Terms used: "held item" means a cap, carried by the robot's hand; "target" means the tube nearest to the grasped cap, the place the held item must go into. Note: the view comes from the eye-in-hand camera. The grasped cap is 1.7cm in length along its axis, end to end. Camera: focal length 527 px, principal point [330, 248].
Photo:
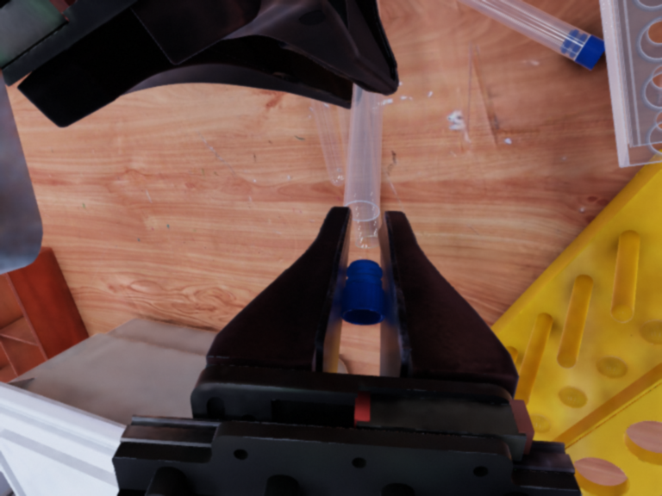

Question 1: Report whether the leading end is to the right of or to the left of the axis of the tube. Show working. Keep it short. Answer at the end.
Leading end at [364, 266], tube at [361, 211]
Gap along the axis ≈ 20.1 mm
Pushed straight in, it lands at [367, 211]
Its miss has a component of 6.0 px to the right
Scale that way ≈ 3.08 px/mm
Offset = 6.0 / 3.08 = 1.9 mm
Final answer: right

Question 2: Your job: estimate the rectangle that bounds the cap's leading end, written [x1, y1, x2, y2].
[346, 257, 382, 274]

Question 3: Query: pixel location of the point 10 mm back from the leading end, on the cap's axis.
[363, 296]

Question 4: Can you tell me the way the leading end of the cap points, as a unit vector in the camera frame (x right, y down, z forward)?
[0.07, -0.87, 0.49]
